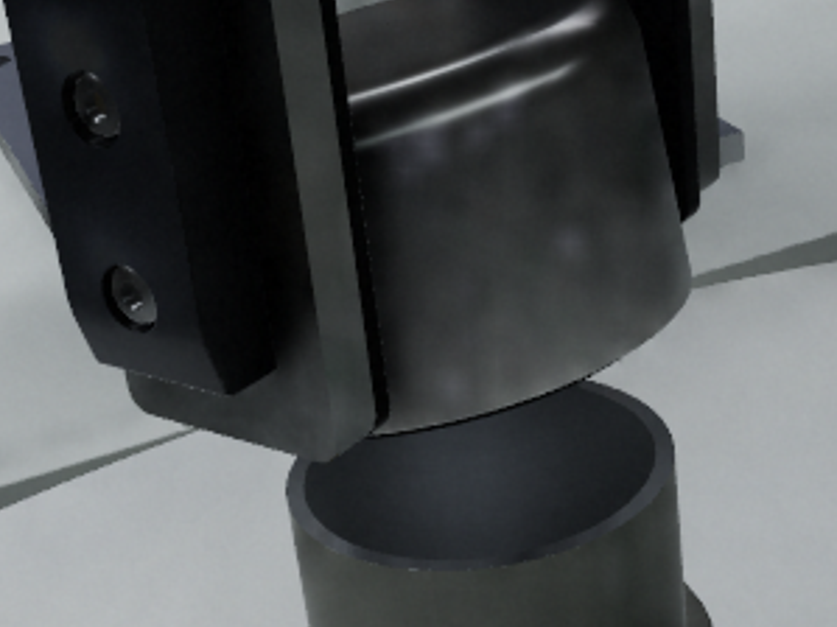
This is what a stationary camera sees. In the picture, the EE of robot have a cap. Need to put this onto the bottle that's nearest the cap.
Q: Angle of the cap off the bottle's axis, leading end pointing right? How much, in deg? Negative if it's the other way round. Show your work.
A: Leading end at [454, 350]
20 mm back along its center line: [394, 117]
If it were straight, that would be at [426, 121]
The difference has a component of 31.9 px left
At about 12.94 px/mm, that's 31.9 / 12.94 = 2.5 mm
Its back end leans asin(2.5 / 20) = 7° that way, so its leading end points right
=> 7
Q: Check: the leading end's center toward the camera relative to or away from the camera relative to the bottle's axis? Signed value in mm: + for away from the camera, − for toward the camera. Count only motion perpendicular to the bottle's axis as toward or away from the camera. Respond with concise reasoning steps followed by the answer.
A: Leading end at [454, 350], bottle at [477, 463]
Gap along the axis ≈ 9.2 mm
Pushed straight on, it lands at [467, 448]
Its miss has a component of 16.6 px away from the camera
Scale that way ≈ 5.92 px/mm
Offset = 16.6 / 5.92 = 2.8 mm
=> 2.8
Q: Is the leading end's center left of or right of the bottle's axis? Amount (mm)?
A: Left, 0.7 mm
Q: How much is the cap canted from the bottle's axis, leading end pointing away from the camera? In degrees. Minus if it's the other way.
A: -8
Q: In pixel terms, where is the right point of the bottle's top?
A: [675, 438]
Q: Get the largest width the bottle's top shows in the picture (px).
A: 393 px
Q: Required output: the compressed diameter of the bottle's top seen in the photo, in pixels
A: 194 px
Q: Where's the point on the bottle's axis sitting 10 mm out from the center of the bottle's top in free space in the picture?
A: [463, 356]
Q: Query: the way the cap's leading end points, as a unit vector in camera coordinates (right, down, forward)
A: [0.29, 0.89, 0.36]
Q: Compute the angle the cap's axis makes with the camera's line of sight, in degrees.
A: 71°
